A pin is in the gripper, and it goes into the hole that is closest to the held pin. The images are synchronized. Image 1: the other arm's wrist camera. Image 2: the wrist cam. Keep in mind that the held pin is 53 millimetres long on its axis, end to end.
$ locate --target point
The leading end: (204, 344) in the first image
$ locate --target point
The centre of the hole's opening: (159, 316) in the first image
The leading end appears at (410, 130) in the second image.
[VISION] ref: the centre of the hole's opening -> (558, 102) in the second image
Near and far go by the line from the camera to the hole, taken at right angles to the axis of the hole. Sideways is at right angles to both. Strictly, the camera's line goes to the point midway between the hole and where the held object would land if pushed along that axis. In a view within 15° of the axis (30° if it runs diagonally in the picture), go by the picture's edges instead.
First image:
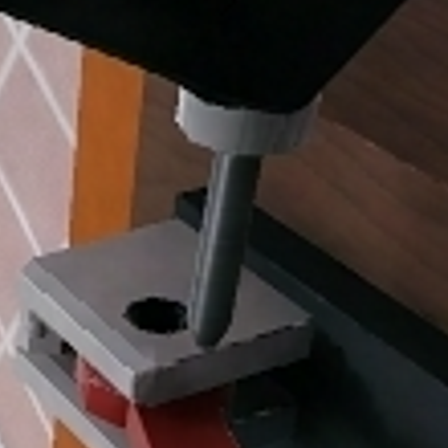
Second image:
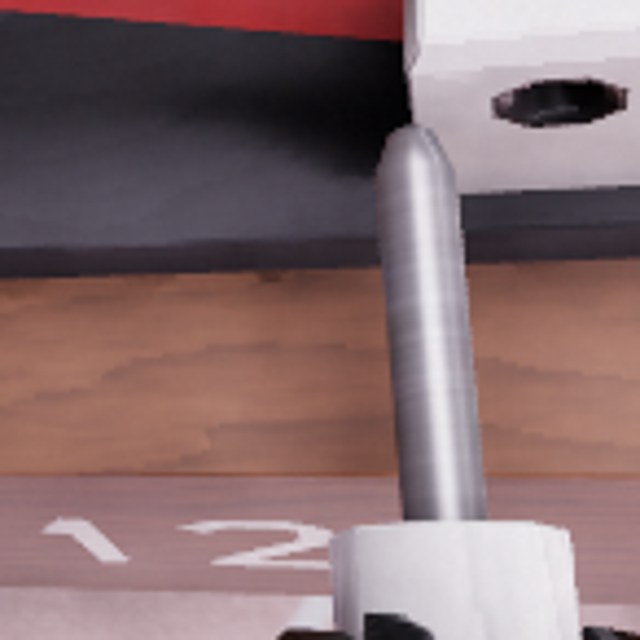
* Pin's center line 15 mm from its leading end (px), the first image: (225, 227)
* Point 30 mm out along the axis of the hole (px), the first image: (187, 86)
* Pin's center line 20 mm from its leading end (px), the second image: (437, 433)
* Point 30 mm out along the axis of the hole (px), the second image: (588, 572)
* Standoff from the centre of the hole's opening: 0.14 cm
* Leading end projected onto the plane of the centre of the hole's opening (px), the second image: (410, 110)
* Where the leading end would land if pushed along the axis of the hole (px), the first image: (202, 354)
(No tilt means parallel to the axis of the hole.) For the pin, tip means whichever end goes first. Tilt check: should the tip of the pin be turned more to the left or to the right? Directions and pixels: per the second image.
right
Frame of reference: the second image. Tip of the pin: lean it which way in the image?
Right
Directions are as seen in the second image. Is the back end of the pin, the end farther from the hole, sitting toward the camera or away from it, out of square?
Away from it
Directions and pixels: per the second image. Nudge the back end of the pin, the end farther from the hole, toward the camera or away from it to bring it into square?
Toward the camera
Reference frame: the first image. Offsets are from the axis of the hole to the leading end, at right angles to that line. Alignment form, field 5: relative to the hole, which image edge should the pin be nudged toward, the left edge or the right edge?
Left edge
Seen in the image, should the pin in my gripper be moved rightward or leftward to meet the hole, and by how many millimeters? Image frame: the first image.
Leftward, 5.5 mm
